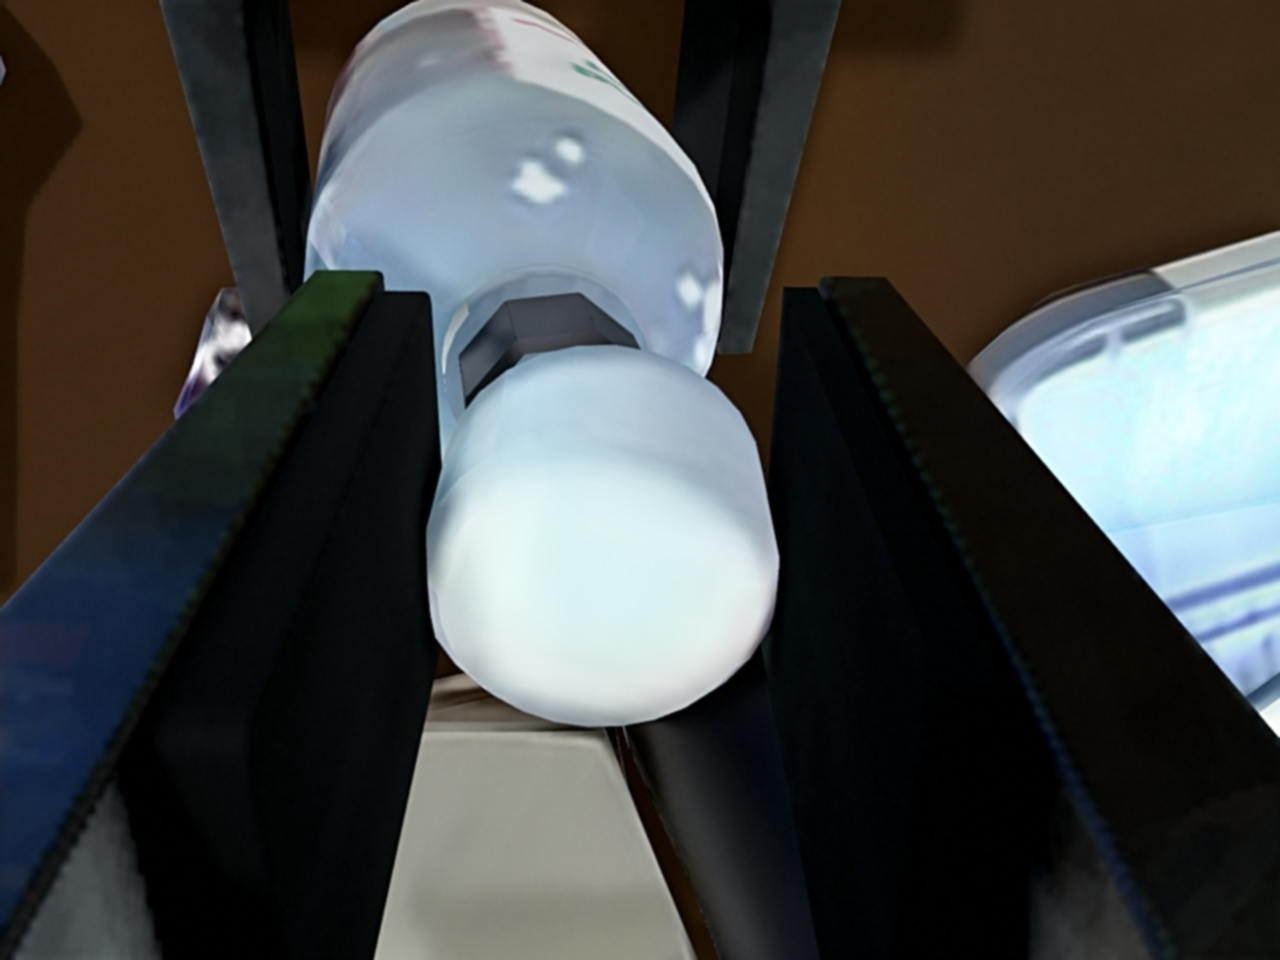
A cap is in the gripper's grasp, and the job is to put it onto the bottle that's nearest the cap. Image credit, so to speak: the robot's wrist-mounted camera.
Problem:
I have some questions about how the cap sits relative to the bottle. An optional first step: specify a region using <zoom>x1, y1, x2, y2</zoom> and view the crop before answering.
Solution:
<zoom>160, 120, 820, 780</zoom>
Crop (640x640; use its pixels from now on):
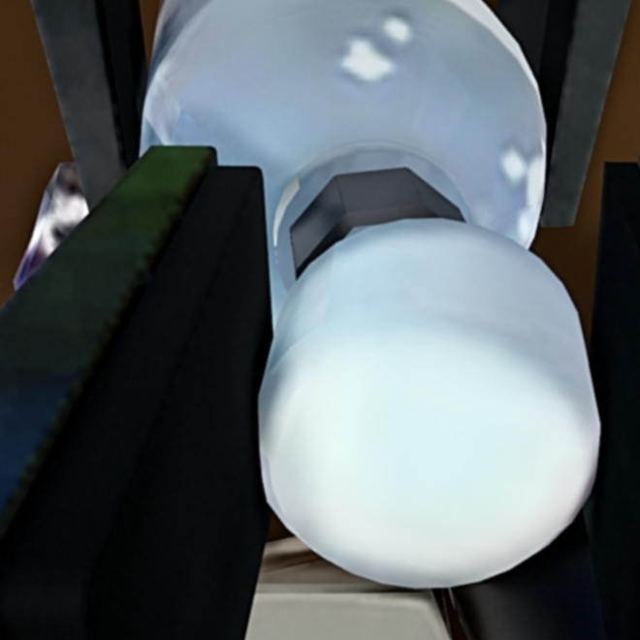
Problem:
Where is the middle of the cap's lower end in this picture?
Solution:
(429,360)
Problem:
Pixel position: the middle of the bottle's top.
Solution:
(392,294)
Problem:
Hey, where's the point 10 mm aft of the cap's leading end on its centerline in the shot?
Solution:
(426,442)
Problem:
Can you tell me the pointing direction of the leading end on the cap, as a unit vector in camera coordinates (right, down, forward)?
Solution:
[-0.01, -0.51, 0.86]
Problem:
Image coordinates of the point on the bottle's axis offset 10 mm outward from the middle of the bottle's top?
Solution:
(409,349)
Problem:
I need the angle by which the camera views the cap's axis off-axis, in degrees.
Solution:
31
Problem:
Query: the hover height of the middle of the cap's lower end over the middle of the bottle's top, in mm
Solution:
20.3
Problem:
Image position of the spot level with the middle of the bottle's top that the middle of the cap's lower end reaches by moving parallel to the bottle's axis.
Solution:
(388,244)
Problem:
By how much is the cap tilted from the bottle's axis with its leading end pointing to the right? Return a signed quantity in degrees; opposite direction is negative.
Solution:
+11
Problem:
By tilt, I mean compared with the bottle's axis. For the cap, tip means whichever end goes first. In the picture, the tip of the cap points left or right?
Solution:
right
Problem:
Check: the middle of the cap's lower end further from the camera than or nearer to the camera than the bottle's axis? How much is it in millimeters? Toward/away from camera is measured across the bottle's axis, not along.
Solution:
4.6 mm nearer
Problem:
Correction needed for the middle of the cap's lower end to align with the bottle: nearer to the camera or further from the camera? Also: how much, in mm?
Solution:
4.6 mm further
